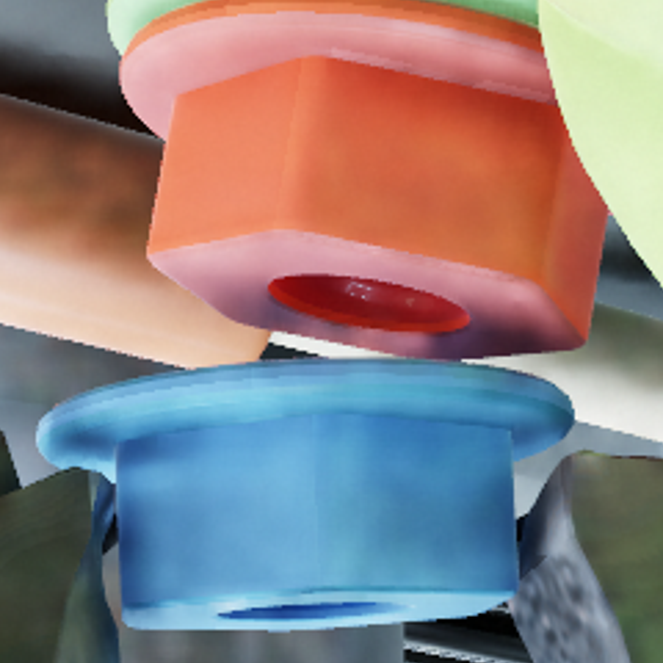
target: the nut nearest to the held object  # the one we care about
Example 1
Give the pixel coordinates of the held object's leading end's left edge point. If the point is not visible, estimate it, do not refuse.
(37, 422)
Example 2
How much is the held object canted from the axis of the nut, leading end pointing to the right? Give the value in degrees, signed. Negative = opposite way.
-12
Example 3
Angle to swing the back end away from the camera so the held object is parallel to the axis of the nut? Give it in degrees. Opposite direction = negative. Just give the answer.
1
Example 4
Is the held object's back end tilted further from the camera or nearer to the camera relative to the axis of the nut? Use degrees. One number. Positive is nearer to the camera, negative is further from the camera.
1
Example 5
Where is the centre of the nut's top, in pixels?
(369, 307)
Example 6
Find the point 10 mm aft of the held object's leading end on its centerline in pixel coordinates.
(310, 565)
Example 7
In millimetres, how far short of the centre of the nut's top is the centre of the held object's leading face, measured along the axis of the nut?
5.2 mm
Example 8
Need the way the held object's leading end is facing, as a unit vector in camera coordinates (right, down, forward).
[-0.04, -0.99, 0.16]
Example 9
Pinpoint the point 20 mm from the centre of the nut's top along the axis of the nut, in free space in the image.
(314, 634)
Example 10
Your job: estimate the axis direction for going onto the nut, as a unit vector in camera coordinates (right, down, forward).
[0.17, -0.97, 0.15]
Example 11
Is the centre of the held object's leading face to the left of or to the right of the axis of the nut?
left
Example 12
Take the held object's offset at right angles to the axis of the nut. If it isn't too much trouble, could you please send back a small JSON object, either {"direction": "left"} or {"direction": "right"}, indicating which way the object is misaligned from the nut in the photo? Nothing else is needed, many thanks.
{"direction": "left"}
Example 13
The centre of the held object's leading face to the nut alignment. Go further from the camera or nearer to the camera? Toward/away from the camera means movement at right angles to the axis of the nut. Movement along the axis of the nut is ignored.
nearer
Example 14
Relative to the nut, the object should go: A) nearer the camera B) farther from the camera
A
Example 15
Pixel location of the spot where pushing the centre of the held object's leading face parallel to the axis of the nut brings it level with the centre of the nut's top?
(317, 334)
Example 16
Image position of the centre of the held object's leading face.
(304, 412)
